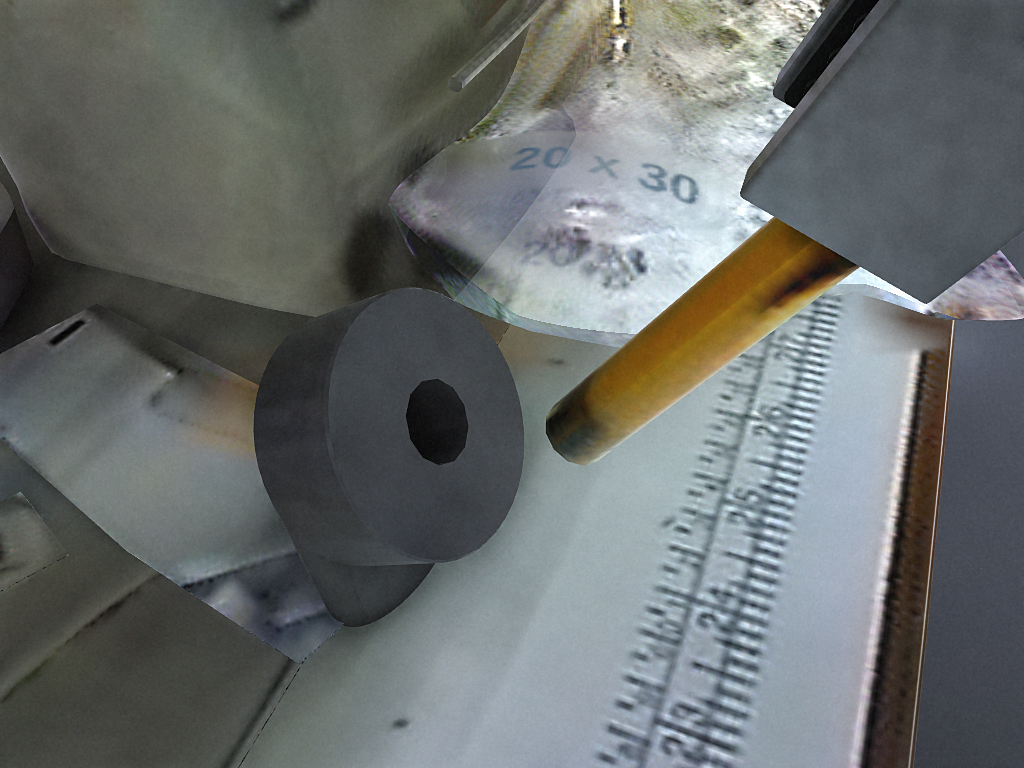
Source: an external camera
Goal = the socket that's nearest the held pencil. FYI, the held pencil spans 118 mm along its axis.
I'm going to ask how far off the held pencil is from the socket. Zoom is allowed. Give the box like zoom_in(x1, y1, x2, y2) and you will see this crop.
zoom_in(370, 190, 860, 680)
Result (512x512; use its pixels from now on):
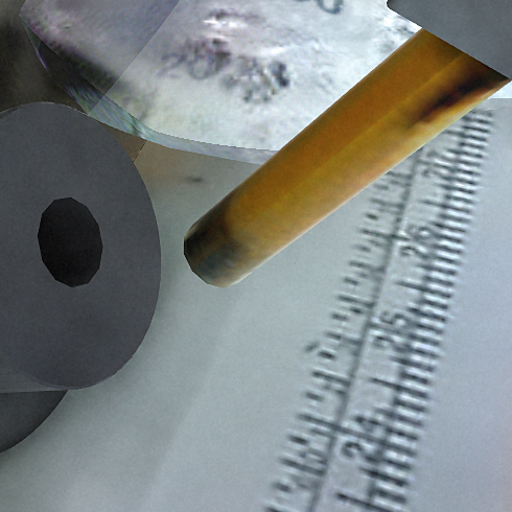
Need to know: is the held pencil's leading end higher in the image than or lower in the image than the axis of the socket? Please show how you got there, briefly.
Leading end at [211, 256], socket at [71, 241]
Gap along the axis ≈ 23.8 mm
Pushed straight in, it lands at [102, 274]
Its miss has a component of 37.0 px toward the bottom of the picture
Scale that way ≈ 5.73 px/mm
Offset = 37.0 / 5.73 = 6.5 mm
Answer: lower
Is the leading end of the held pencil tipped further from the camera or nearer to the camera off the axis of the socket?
further
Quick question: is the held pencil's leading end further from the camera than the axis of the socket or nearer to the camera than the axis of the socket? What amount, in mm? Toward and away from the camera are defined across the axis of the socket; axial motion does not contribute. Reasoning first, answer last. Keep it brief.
Leading end at [211, 256], socket at [71, 241]
Gap along the axis ≈ 23.8 mm
Pushed straight in, it lands at [102, 274]
Its miss has a component of 25.0 px further from the camera
Scale that way ≈ 3.94 px/mm
Offset = 25.0 / 3.94 = 6.3 mm
Answer: further, 6.3 mm
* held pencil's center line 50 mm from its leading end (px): [431, 81]
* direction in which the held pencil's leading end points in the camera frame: [-0.45, 0.45, 0.77]
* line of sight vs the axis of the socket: 46°
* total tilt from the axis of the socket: 26°
